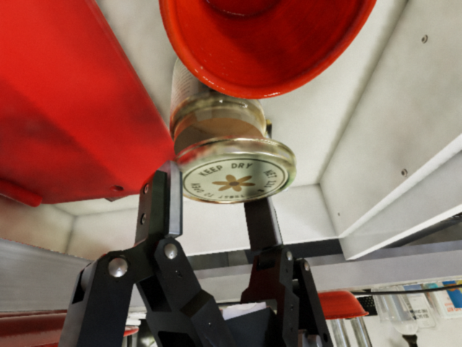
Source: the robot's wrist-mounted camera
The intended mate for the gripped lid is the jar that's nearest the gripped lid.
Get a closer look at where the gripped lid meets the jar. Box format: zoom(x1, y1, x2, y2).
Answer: zoom(90, 30, 370, 310)
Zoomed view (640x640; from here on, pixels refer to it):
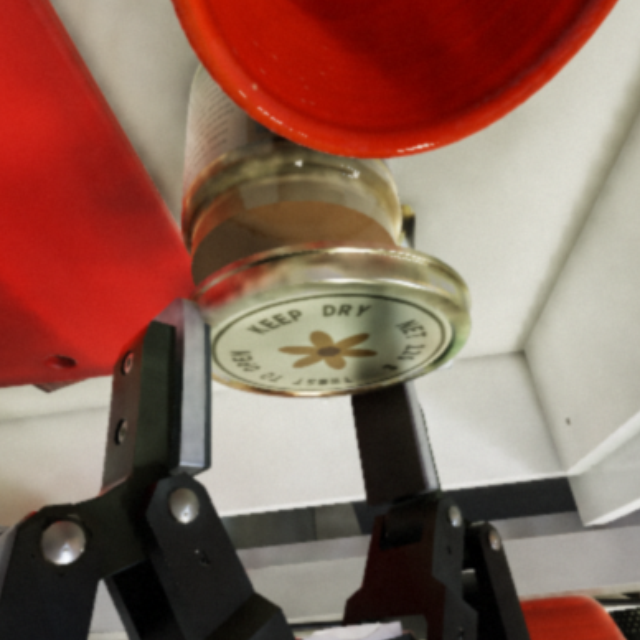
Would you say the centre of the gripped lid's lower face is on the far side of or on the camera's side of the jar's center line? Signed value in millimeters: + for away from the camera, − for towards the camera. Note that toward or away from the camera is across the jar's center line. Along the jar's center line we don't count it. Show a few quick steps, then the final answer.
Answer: Leading end at [326, 323], jar at [296, 274]
Gap along the axis ≈ 31.0 mm
Pushed straight on, it lands at [316, 233]
Its miss has a component of 39.3 px towards the camera
Scale that way ≈ 2.04 px/mm
Offset = 39.3 / 2.04 = 19.3 mm
=> -19.3
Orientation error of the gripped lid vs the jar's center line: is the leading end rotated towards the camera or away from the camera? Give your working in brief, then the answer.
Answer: If it were straight, the gripped lid would be seen about 59° from end-on
It's seen about 63° from end-on
Its tail end leans 63 - 59 = 4° away from the camera, so its leading end points towards the camera
=> Towards
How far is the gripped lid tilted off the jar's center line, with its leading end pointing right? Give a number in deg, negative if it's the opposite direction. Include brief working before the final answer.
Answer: Leading end at [326, 323]
10 mm back along its center line: [329, 358]
If it were straight, that would be at [330, 356]
The difference has a component of 0.9 px left
At about 3.94 px/mm, that's 0.9 / 3.94 = 0.2 mm
Its tail end leans asin(0.2 / 10) = 1° that way, so its leading end points right
=> 1
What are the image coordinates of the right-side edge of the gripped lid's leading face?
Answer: [466, 313]
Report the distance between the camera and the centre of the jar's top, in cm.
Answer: 16.7 cm
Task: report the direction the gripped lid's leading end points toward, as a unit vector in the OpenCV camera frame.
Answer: [-0.07, -0.90, 0.44]
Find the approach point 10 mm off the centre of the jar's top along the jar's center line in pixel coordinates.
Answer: [298, 300]
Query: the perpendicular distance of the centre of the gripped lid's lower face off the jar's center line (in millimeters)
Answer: 20.6 mm
